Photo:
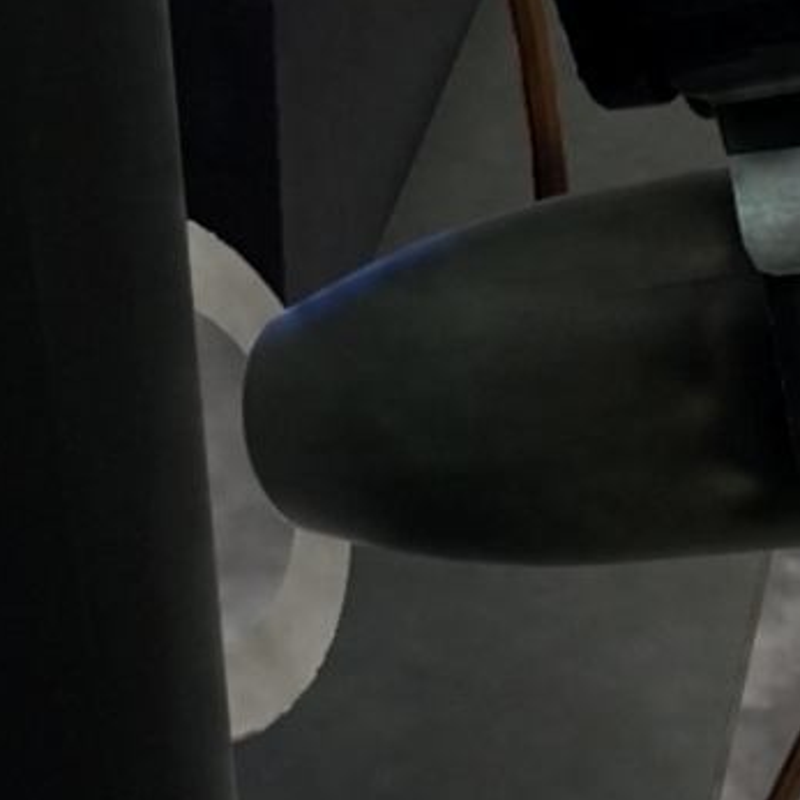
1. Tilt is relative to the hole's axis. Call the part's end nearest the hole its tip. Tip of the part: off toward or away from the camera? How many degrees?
Toward, 4.7°
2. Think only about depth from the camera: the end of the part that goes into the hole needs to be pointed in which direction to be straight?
Away from the camera
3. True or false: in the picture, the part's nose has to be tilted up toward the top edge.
False
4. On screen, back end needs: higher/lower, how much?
Higher, 5.0°
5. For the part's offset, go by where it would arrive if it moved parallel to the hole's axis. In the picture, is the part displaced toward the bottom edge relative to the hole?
No
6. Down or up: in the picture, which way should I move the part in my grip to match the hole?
down
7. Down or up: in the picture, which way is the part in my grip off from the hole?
up
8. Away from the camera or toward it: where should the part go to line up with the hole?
Toward it
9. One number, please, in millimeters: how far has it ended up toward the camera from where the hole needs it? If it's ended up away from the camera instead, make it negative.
-0.9 mm
